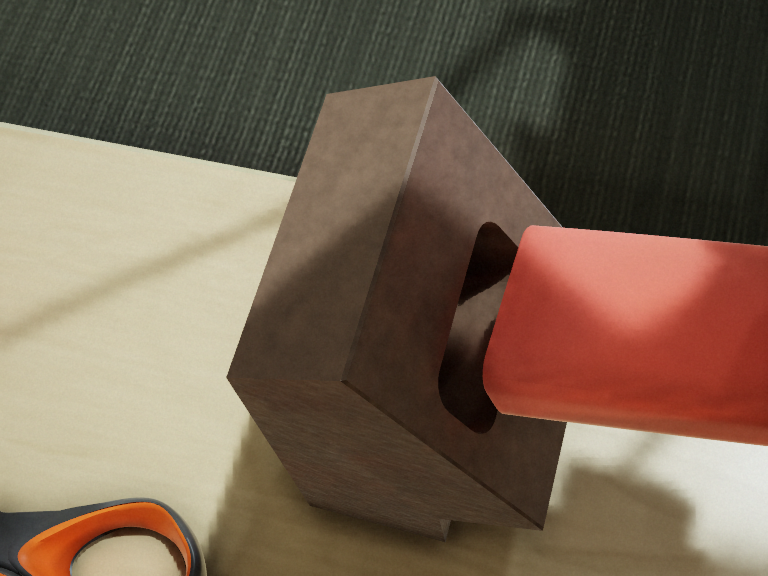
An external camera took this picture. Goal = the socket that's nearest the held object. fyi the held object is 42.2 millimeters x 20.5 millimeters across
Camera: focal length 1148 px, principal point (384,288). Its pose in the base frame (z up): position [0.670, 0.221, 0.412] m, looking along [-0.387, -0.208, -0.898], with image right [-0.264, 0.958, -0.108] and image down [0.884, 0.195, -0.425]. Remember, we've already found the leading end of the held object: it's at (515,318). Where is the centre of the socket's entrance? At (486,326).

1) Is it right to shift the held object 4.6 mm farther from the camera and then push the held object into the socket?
No. Swing the held object's tail end 6 degrees up in the image and 10 degrees closer to the camera, pivoting on its leading end. Turn it 4 degrees counterclockwise, as seen from its tail end. Then make that move, and push it straight in.
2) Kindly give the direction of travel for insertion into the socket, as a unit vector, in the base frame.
[0.00, -0.88, -0.47]
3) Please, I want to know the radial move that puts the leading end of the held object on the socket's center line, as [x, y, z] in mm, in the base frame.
[-0.3, 2.3, -4.4]
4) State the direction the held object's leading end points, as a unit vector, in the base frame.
[-0.02, -0.96, -0.27]
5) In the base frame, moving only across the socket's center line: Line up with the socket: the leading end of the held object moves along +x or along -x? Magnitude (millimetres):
0.3 mm -x
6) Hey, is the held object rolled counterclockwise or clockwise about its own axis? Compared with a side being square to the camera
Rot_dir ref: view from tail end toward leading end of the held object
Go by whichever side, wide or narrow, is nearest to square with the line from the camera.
Clockwise
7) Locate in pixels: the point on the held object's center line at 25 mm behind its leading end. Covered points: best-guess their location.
(625,329)
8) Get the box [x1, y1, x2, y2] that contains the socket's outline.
[431, 209, 534, 444]
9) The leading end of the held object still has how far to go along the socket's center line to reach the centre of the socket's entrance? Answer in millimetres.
10.5 mm
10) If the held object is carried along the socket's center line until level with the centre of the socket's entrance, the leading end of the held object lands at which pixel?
(475,318)
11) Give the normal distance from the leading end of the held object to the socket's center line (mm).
5.0
